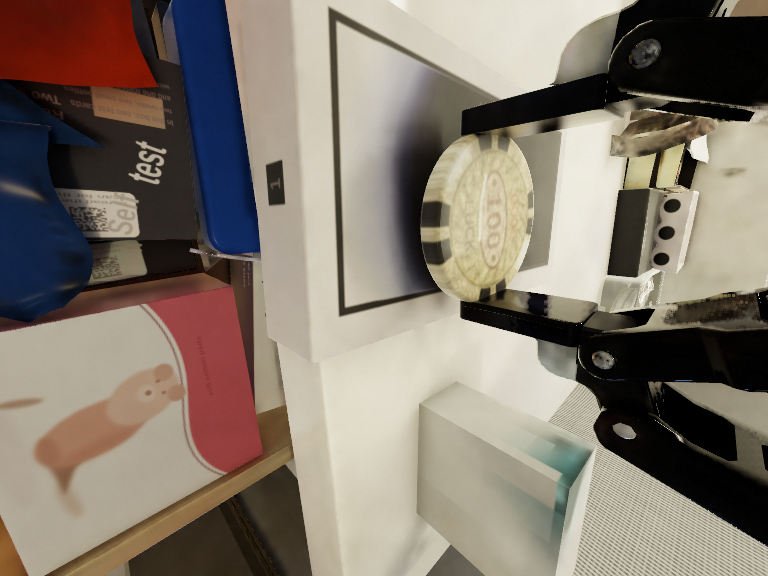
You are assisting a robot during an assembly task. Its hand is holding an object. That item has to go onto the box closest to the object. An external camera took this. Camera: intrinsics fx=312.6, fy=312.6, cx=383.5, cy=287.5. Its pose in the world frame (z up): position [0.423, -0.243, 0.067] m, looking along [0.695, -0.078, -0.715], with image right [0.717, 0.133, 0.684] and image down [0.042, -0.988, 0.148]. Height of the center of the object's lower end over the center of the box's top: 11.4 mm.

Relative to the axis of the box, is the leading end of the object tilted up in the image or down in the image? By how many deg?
Up, 1°
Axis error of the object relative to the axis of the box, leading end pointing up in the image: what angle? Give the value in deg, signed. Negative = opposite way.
+1
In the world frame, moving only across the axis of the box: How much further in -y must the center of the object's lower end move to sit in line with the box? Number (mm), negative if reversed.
-15.3
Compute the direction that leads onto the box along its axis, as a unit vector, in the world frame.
[0.00, 0.00, -1.00]
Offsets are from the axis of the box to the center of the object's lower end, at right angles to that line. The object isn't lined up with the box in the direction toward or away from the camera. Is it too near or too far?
Too near
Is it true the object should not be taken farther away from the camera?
No
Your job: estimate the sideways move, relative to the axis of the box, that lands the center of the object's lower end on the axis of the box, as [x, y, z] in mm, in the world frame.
[24.3, 15.3, 0.0]
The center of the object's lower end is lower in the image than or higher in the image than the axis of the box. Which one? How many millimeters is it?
Lower, 9.2 mm
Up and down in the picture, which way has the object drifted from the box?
Down
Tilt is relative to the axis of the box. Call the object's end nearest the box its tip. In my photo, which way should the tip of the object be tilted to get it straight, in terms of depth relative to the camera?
Toward the camera
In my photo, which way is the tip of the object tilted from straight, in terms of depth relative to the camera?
Away from the camera
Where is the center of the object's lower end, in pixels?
[476, 221]
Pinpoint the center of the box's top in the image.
[487, 196]
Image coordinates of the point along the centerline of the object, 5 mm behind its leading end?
[489, 221]
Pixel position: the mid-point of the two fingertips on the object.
[466, 221]
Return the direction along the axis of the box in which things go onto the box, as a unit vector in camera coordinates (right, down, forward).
[-0.68, -0.15, 0.71]
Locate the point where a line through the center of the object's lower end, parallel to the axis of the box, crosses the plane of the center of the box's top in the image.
[449, 221]
